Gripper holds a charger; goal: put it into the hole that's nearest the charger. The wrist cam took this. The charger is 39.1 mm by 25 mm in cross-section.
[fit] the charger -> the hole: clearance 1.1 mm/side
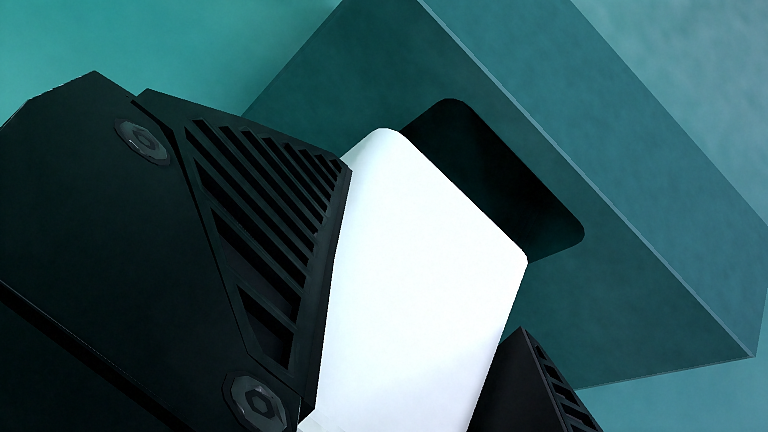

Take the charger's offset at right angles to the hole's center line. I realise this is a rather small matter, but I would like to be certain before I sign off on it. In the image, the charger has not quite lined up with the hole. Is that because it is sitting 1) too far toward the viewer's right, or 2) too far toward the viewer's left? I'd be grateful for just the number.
2

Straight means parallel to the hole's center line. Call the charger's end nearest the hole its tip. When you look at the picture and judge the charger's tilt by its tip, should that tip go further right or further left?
The tip should go further right.

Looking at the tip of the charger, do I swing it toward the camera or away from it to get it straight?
Toward

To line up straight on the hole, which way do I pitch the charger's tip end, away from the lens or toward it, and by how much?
Toward the lens, 4°

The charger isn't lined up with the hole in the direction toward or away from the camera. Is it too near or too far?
Too near

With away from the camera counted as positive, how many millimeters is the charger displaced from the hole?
-3 mm

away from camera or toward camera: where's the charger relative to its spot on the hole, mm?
toward camera, 3 mm
